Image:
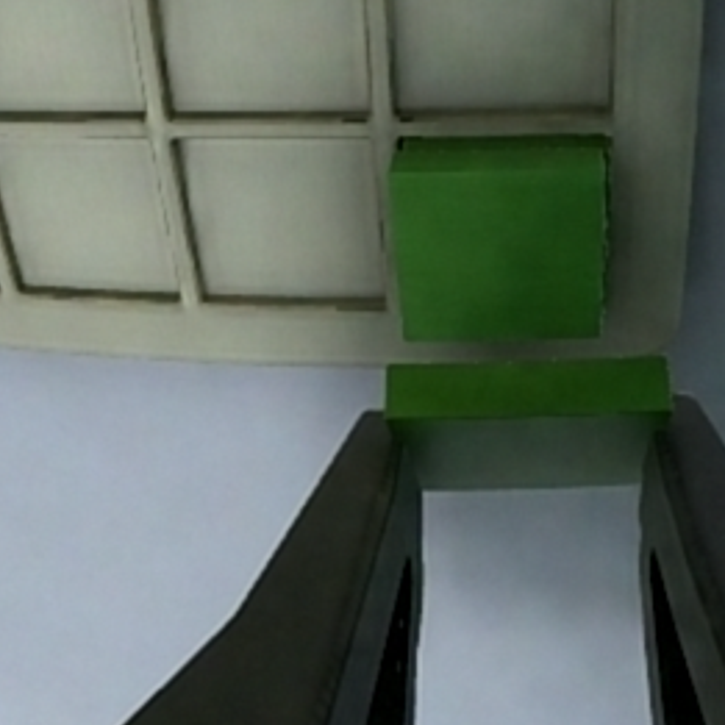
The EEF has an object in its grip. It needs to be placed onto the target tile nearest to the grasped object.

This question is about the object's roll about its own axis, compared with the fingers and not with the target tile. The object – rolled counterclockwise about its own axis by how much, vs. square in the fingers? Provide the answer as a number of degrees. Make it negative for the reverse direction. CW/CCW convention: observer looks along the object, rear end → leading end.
0

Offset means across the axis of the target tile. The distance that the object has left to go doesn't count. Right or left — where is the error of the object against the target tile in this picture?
Right

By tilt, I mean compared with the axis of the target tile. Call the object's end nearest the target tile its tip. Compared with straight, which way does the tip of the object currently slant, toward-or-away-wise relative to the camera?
Toward the camera

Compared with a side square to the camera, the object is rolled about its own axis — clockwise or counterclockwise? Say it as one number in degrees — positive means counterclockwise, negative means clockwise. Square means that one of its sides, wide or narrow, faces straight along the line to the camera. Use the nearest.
-1
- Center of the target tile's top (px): (499, 261)
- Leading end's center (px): (527, 407)
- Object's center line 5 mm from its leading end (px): (528, 454)
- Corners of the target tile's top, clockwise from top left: (385, 172), (607, 167), (602, 339), (402, 344)
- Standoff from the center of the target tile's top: 25.8 mm
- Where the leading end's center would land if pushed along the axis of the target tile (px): (522, 261)
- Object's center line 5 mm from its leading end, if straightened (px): (528, 441)
